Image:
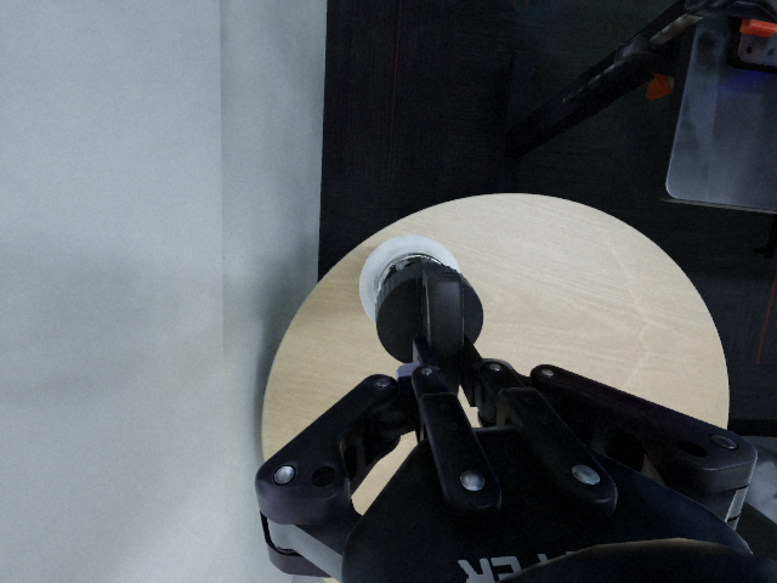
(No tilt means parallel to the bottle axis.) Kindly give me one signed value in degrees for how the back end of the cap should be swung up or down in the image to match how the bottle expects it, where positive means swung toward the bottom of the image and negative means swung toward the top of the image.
-17°
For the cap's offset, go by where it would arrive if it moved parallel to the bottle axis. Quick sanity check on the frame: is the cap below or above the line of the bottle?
Below
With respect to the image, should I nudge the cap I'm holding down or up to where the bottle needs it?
up
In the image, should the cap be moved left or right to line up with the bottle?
Left
